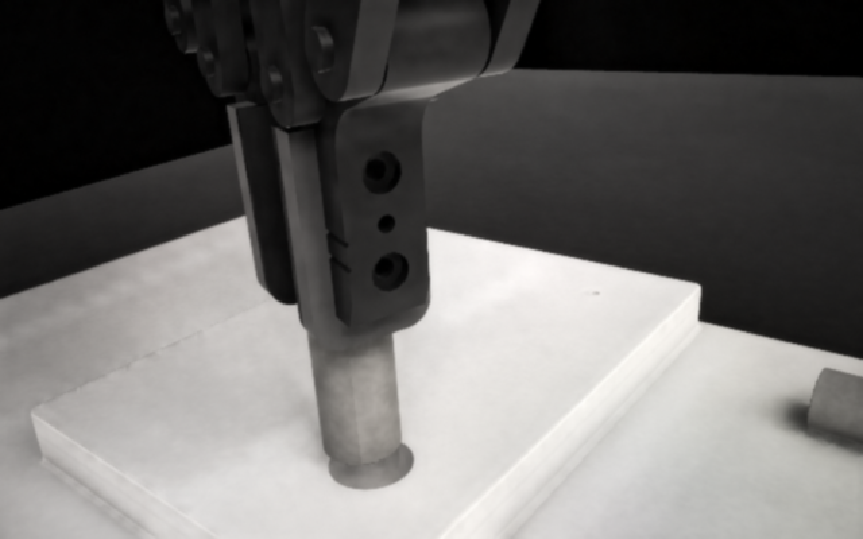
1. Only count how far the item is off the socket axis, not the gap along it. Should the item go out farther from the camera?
No

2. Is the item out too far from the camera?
Yes

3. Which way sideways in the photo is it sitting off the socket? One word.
left

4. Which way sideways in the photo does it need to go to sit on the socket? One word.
right

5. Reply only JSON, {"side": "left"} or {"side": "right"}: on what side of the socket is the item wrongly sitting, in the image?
{"side": "left"}
